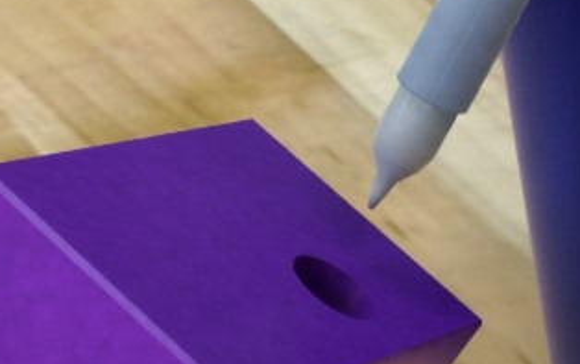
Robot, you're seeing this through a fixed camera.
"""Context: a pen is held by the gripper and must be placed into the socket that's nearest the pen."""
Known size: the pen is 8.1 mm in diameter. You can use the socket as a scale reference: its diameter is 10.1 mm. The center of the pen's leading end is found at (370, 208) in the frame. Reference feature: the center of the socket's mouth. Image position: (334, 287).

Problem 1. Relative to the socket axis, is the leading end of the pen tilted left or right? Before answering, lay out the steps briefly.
Leading end at (370, 208)
20 mm back along its center line: (459, 42)
If it were straight, that would be at (479, 56)
The difference has a component of 24.1 px left
At about 9.92 px/mm, that's 24.1 / 9.92 = 2.4 mm
Its back end leans asin(2.4 / 20) = 7° that way, so its leading end points right
=> Right
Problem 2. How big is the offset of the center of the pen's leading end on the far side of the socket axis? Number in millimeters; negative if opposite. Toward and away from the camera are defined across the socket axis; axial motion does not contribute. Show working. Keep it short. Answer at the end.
Leading end at (370, 208), socket at (334, 287)
Gap along the axis ≈ 7.0 mm
Pushed straight in, it lands at (333, 259)
Its miss has a component of 22.2 px to the far side
Scale that way ≈ 3.58 px/mm
Offset = 22.2 / 3.58 = 6.2 mm
=> 6.2
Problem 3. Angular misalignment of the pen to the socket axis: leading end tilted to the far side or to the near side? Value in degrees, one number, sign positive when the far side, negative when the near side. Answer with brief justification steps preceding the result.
If it were straight, the pen would be seen about 70° from end-on
It's seen about 72° from end-on
Its back end leans 72 - 70 = 2° to the far side, so its leading end points to the near side
=> -2
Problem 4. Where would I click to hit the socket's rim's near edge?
(323, 302)
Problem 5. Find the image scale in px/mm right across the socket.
9.7
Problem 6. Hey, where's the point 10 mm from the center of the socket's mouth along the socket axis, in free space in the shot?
(387, 213)
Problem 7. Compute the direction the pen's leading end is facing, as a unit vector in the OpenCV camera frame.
[-0.42, 0.83, 0.36]
